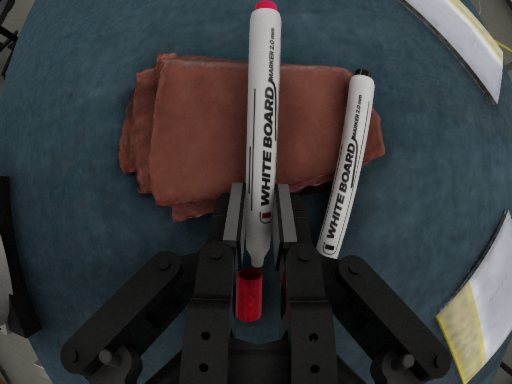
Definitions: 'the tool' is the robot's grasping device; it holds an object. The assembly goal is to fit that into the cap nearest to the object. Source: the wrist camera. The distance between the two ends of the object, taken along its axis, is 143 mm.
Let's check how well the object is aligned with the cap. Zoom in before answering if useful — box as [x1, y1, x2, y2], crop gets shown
[180, 220, 280, 320]
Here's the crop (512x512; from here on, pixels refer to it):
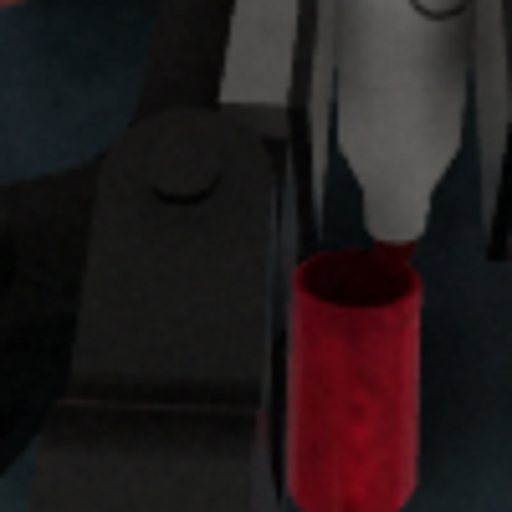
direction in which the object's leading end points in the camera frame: [-0.03, 0.96, 0.27]
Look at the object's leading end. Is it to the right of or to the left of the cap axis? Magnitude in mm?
right, 4.1 mm
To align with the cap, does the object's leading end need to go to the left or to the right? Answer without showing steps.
left
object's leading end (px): (393, 270)
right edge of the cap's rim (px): (413, 280)
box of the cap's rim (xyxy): [299, 251, 413, 306]
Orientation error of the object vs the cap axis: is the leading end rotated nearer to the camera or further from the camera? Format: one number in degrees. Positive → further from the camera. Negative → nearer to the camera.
7.0
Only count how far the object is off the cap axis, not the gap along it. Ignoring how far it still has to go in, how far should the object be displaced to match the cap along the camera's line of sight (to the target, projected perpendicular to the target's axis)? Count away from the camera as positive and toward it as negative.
+3.2 mm
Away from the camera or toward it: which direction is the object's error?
Toward the camera.
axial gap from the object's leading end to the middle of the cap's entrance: 3.0 mm
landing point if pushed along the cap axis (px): (392, 293)
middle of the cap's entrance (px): (356, 278)
